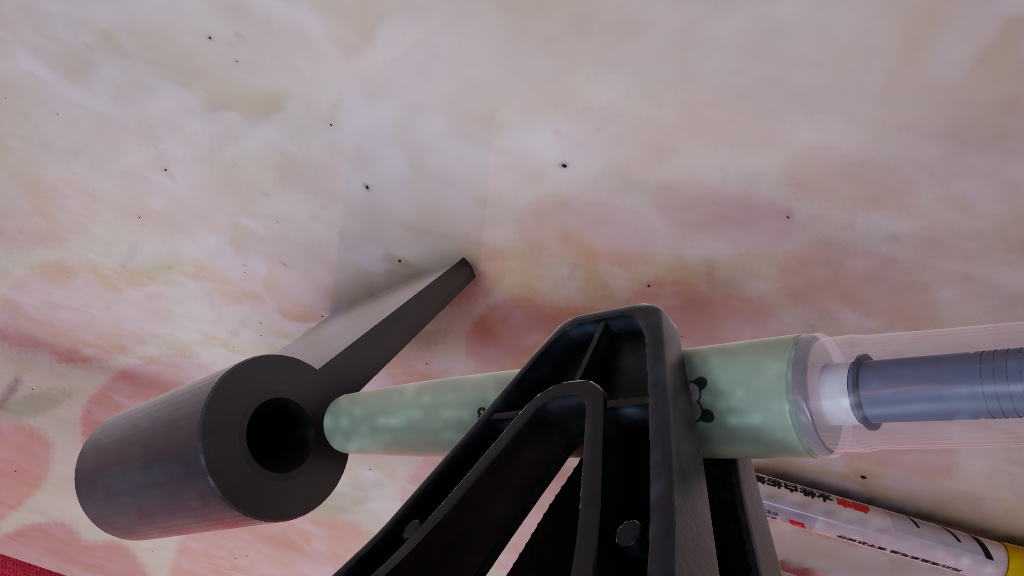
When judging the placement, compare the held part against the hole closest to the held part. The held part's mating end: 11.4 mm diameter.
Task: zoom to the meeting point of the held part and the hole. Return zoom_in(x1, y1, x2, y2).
zoom_in(160, 230, 490, 560)
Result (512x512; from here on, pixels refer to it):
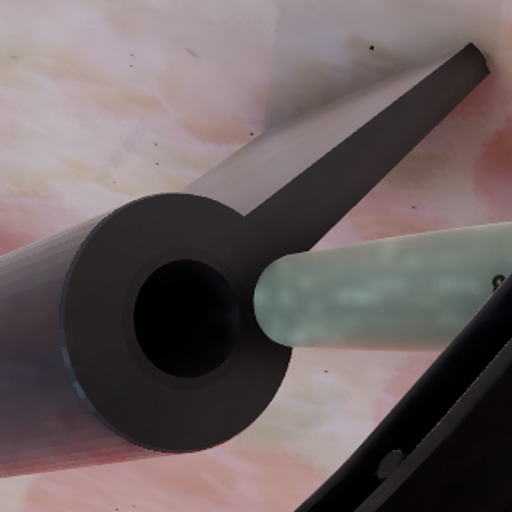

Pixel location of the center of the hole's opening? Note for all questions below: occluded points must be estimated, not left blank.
(188, 317)

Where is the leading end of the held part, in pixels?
(286, 300)

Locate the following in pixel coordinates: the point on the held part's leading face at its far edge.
(322, 291)

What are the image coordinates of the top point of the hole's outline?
(175, 260)

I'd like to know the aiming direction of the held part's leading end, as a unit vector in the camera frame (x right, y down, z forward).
[-0.72, 0.16, 0.68]

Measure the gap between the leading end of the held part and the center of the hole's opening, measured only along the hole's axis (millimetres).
4.0

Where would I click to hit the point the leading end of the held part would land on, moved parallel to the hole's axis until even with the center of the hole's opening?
(265, 306)

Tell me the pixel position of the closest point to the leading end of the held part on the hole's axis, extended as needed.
(209, 312)

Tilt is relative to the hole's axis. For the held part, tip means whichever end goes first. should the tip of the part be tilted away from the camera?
no

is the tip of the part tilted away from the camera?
yes

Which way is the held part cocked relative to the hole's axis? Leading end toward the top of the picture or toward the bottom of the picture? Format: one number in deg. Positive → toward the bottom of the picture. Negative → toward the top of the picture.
-6.3

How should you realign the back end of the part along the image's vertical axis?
Tilt it up

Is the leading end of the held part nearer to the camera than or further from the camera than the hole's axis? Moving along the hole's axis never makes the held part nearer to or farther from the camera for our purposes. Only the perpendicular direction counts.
Further
